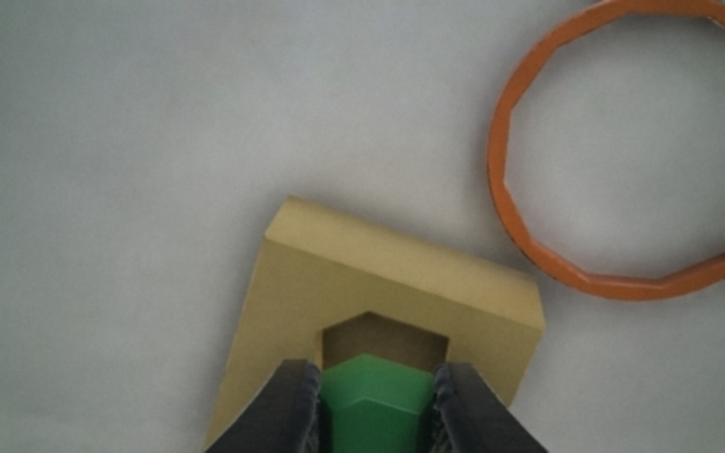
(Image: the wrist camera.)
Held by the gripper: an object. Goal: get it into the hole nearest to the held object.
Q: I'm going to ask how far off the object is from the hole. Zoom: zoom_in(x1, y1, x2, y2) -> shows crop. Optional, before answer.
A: zoom_in(240, 223, 470, 453)
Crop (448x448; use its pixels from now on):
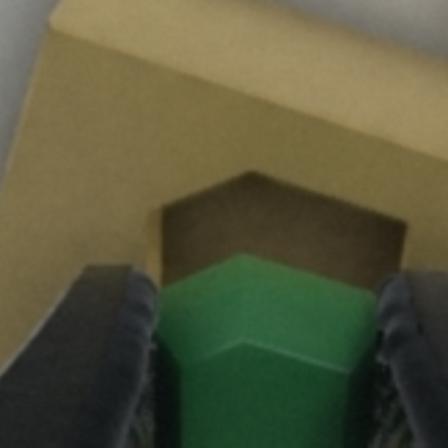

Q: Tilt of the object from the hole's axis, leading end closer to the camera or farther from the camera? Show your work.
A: If it were straight, the object would be seen about 32° from end-on
It's seen about 22° from end-on
Its tail end leans 32 - 22 = 10° closer to the camera, so its leading end points farther from the camera
Answer: Farther

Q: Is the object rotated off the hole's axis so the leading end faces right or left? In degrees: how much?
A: 4° left

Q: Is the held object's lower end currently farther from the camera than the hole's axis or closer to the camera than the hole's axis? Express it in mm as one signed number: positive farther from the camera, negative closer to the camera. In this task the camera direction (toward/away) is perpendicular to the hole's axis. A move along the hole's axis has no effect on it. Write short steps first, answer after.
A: Leading end at [260, 340], hole at [269, 287]
Gap along the axis ≈ 7.9 mm
Pushed straight in, it lands at [269, 290]
Its miss has a component of 3.0 px farther from the camera
Scale that way ≈ 10.5 px/mm
Offset = 3.0 / 10.5 = 0.3 mm
Answer: 0.3
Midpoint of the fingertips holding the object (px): [264, 374]
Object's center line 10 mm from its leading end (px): [259, 392]
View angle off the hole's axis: 30°
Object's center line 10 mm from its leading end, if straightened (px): [246, 411]
